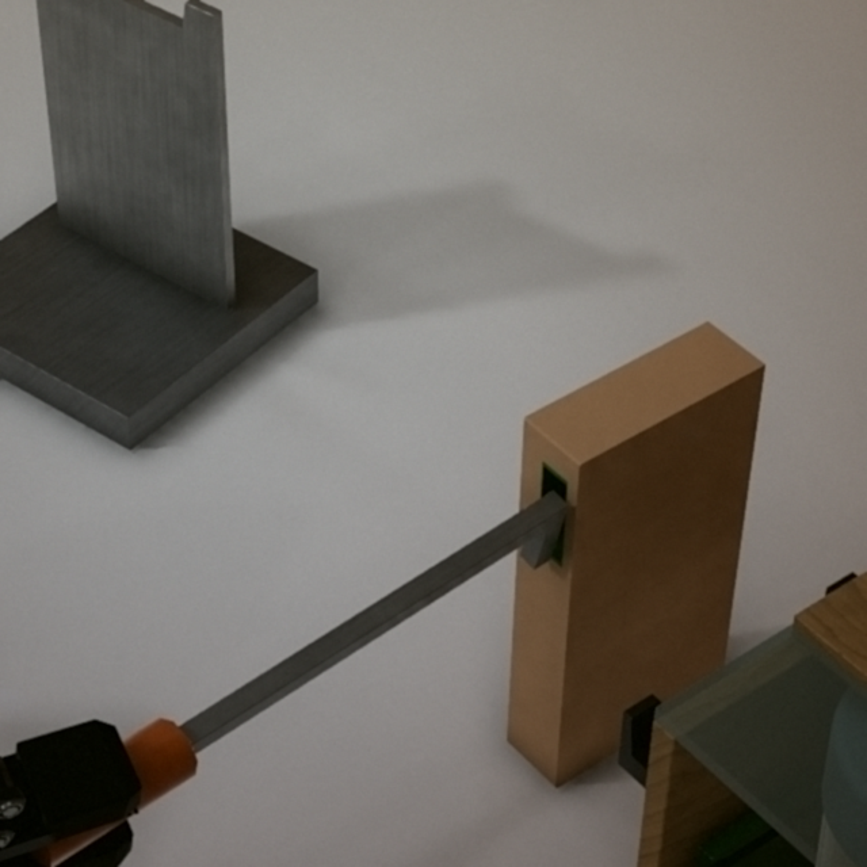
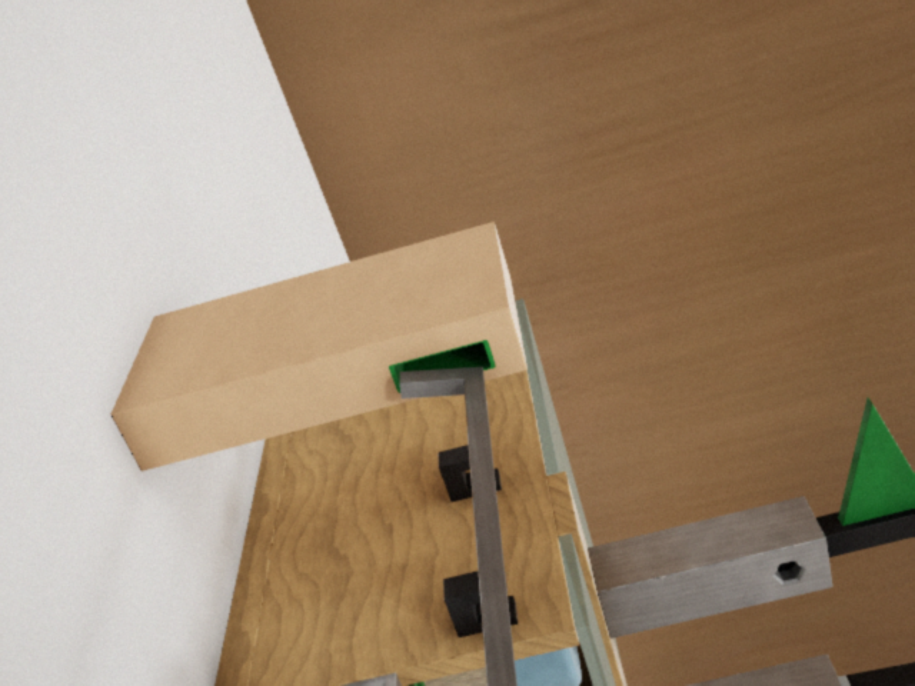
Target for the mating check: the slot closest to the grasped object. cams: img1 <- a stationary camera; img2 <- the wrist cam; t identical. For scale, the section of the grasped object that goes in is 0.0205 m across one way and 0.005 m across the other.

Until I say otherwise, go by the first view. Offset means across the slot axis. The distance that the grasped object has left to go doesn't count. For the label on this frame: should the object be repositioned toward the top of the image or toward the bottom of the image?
Top
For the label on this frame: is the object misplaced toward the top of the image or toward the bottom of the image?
Bottom
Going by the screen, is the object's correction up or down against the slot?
The correction is up on the screen.
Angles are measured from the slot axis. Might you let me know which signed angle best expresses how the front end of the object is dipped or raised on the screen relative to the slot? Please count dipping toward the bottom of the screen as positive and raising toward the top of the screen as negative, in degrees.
-3°
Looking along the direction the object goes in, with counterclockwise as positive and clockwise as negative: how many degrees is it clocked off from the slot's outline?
-13°
